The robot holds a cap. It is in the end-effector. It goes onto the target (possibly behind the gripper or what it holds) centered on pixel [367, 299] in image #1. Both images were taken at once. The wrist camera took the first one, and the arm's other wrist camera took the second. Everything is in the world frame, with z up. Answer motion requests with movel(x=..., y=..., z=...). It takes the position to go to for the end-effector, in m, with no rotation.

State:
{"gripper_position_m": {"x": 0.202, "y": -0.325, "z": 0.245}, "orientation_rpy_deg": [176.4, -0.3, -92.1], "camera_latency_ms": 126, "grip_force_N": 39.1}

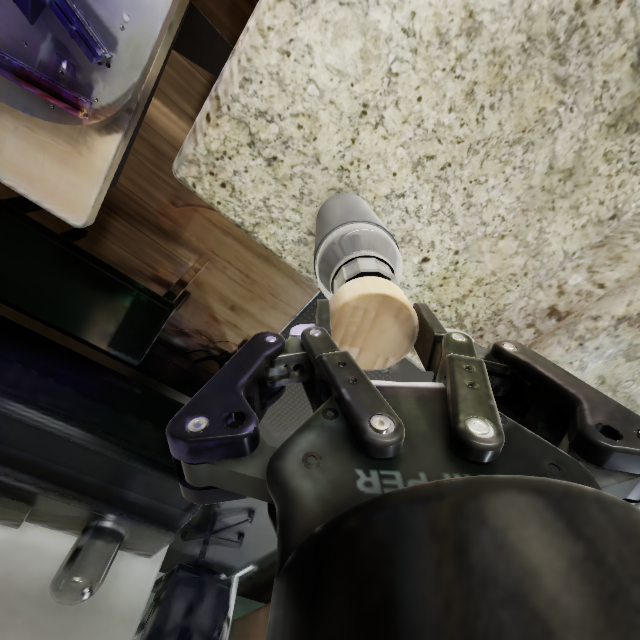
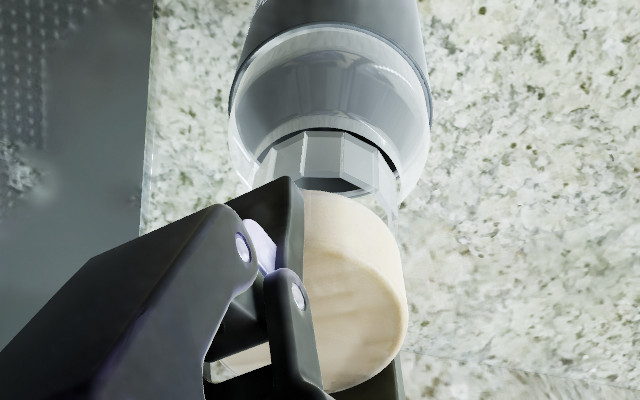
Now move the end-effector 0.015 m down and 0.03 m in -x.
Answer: movel(x=0.172, y=-0.325, z=0.230)
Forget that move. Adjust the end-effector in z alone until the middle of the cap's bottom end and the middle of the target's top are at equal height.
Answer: movel(x=0.202, y=-0.325, z=0.230)
